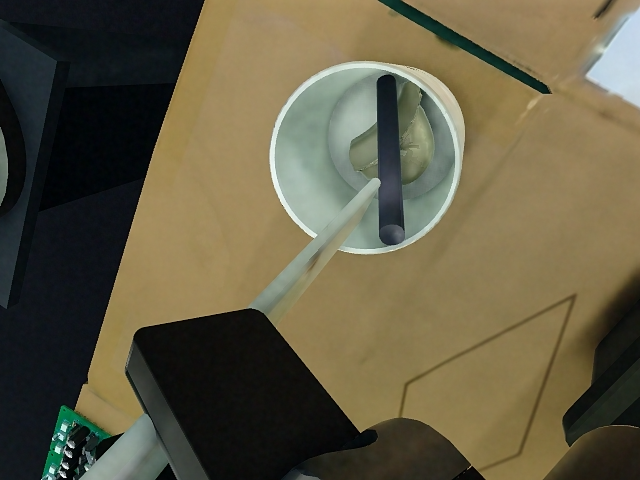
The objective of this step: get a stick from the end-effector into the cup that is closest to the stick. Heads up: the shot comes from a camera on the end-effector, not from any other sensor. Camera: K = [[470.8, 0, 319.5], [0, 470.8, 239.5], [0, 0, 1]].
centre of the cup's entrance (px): [359, 163]
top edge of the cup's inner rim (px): [361, 64]
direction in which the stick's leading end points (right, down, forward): [0.31, -0.33, 0.89]
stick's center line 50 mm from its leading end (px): [326, 245]
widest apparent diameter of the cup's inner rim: 185 px
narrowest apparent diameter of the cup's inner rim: 180 px
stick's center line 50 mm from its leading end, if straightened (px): [328, 244]

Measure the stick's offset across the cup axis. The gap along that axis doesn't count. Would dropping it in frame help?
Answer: No

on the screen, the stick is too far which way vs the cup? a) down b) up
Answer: a
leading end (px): [365, 201]

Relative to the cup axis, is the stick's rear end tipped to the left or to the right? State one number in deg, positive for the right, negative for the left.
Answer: -1

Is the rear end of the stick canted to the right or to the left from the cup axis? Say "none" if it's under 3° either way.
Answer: none
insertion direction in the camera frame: [0.30, -0.32, 0.90]
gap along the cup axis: 21.2 mm
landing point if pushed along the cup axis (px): [376, 188]
